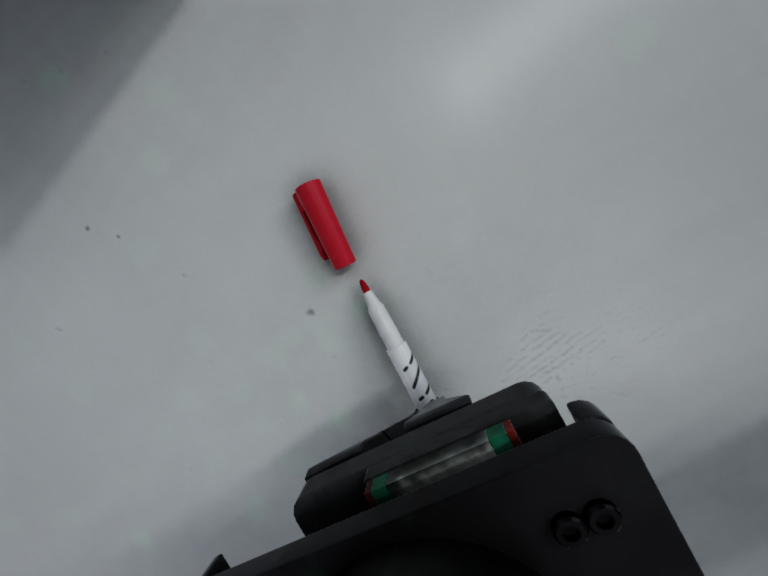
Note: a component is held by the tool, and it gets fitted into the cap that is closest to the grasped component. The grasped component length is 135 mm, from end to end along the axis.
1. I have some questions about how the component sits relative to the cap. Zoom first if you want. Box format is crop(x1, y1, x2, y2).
crop(310, 250, 410, 350)
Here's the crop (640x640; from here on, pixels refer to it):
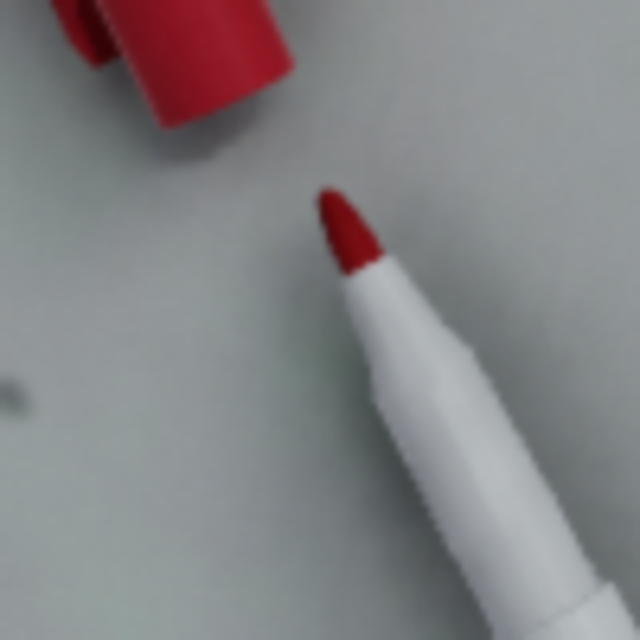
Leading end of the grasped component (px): (323, 189)
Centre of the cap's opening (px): (228, 99)
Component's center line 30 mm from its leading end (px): (515, 549)
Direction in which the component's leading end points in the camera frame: [-0.47, -0.88, 0.05]
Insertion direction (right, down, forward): [-0.41, -0.89, -0.17]
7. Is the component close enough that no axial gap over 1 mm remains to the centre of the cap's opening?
No
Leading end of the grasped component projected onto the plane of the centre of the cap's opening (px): (271, 78)
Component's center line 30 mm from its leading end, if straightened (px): (490, 543)
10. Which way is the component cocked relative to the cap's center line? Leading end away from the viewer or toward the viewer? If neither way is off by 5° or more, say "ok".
Away
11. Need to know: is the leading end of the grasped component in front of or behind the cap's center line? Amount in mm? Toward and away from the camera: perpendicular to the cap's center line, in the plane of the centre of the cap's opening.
Hard to tell from this view: probably between 8 mm in front and 19 mm behind. I'd look again from closer, or from another side.
